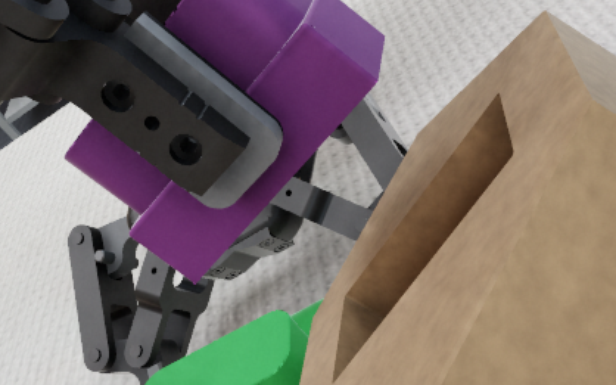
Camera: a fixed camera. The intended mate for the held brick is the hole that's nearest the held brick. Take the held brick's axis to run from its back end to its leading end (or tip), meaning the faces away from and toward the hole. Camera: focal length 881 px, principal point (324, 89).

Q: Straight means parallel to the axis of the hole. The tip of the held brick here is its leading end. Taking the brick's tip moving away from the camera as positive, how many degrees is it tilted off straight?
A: 3°

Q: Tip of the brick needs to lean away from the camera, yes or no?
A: No

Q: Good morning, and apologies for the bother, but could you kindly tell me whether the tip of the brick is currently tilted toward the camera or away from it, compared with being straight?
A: Away

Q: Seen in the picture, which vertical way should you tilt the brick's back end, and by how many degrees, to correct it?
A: Down, 6°

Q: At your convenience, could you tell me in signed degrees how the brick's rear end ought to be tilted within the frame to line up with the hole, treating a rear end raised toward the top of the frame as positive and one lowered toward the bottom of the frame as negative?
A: -6°
